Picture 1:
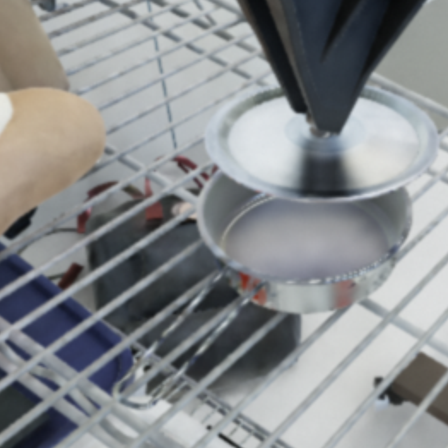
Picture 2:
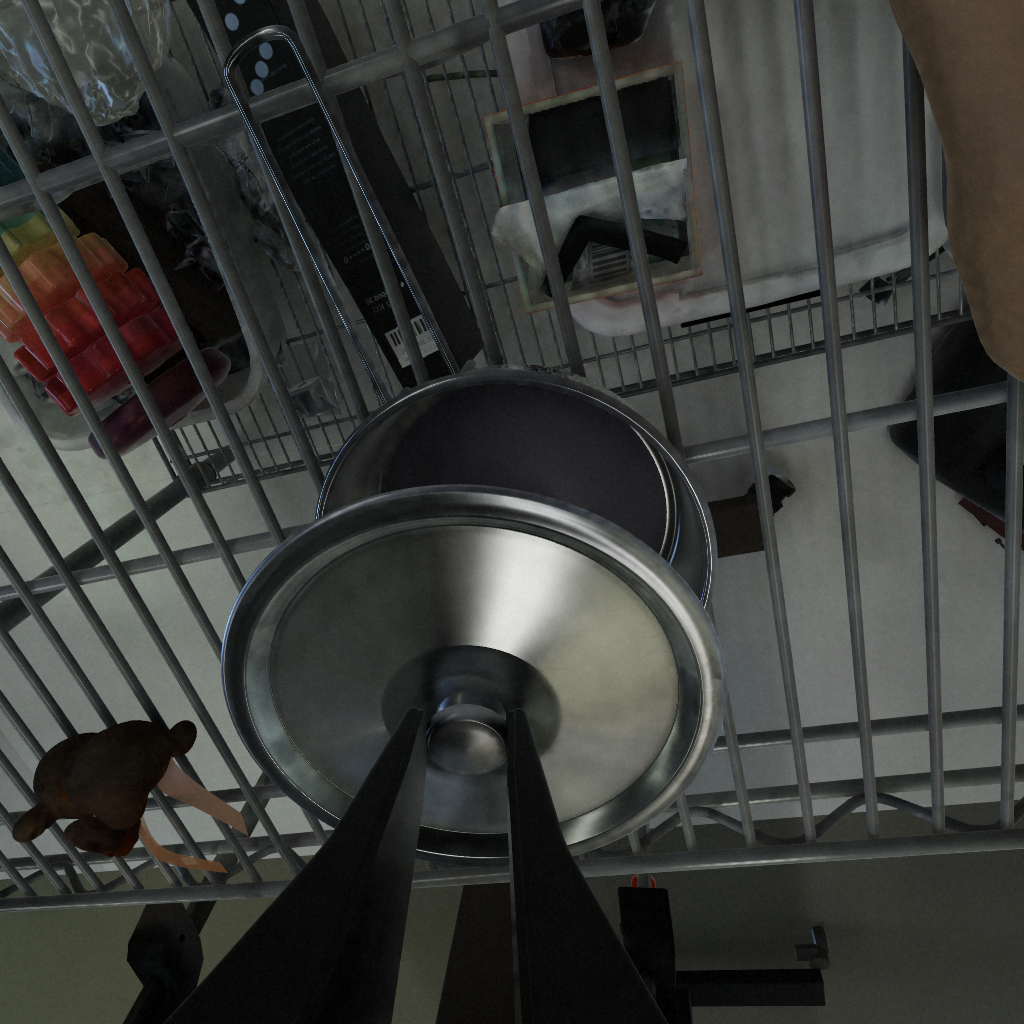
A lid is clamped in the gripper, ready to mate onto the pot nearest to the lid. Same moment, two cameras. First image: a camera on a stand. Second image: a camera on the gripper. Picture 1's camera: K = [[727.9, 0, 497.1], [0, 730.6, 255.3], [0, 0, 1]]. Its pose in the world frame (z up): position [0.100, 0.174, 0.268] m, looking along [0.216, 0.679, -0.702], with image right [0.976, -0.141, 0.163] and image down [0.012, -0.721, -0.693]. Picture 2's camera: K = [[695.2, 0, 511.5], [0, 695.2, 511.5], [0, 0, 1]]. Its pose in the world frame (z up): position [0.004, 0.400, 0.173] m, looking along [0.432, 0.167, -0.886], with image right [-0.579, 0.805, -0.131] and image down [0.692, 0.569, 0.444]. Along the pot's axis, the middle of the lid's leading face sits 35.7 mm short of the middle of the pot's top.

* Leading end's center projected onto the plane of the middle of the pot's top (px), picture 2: (499, 599)
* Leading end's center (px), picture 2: (473, 697)
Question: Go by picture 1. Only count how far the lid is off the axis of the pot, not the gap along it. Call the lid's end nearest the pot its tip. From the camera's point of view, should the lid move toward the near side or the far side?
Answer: Toward the near side.
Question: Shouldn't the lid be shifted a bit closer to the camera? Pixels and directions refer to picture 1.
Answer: Yes
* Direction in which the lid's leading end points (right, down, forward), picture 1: [-0.13, 0.76, 0.64]
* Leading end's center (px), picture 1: (326, 140)
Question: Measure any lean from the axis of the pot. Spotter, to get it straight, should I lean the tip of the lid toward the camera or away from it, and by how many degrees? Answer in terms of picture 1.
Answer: Away from the camera, 5.7°
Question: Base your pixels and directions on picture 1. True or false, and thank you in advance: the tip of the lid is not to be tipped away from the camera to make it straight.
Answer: False
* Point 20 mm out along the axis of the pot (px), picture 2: (495, 619)
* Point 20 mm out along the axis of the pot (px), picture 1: (307, 171)
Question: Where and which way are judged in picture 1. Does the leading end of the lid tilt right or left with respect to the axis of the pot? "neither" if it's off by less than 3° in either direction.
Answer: neither
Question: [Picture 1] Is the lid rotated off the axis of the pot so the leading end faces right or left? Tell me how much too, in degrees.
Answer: Right, 1.1°
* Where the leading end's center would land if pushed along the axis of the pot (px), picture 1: (326, 200)
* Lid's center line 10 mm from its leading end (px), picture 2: (468, 735)
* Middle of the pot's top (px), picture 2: (508, 571)
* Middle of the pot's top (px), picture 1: (308, 204)
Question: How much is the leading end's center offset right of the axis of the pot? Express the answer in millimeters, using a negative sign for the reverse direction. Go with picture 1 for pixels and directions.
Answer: 8.3
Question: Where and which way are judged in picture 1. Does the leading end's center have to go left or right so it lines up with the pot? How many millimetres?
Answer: Left, 8.3 mm
